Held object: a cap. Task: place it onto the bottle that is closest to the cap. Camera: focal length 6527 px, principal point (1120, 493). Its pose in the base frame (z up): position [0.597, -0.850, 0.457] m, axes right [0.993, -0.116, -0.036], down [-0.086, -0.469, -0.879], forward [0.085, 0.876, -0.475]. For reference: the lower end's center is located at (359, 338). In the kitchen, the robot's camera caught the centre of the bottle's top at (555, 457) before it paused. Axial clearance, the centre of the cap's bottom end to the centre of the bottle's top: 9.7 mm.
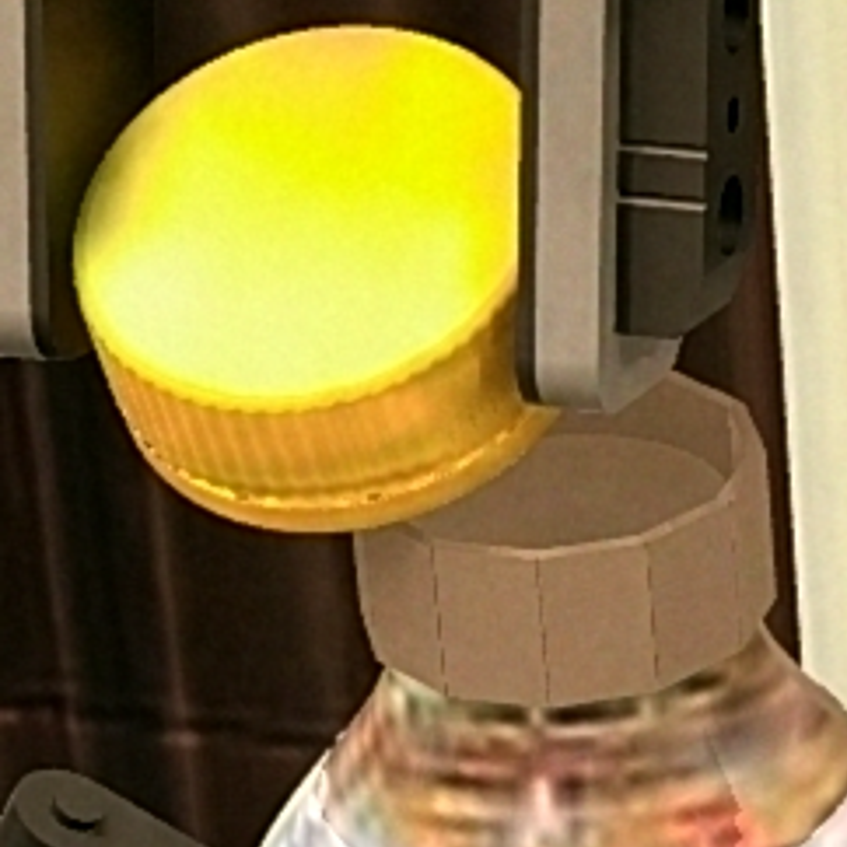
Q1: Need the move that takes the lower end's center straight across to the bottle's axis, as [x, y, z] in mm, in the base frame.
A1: [14.8, -4.7, 0.0]

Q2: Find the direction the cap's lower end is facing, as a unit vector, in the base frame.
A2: [0.15, 0.40, -0.90]

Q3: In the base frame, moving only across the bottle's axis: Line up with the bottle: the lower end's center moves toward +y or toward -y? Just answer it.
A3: -y

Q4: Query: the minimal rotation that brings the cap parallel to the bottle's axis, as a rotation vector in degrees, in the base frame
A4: [-24, 9, 0]

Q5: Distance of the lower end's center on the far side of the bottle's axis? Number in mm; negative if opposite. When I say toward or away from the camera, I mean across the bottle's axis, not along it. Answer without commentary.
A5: 4.9

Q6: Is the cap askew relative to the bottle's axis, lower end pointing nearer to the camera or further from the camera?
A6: further

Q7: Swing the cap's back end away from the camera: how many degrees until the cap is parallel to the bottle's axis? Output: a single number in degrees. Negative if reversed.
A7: 24

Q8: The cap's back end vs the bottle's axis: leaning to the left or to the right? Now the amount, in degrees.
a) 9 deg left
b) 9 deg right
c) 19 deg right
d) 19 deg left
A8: a

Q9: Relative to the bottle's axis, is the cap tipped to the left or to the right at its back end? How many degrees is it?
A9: 9 deg left

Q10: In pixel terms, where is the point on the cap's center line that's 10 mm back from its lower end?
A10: (330, 261)

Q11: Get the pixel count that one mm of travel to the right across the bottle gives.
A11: 12.5

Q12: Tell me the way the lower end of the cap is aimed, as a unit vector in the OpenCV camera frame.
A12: [0.14, 0.59, 0.79]

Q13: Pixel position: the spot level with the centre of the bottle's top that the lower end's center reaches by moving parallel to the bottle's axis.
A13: (370, 446)

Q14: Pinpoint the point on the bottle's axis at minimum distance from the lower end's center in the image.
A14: (546, 349)

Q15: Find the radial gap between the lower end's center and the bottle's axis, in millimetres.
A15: 15.5
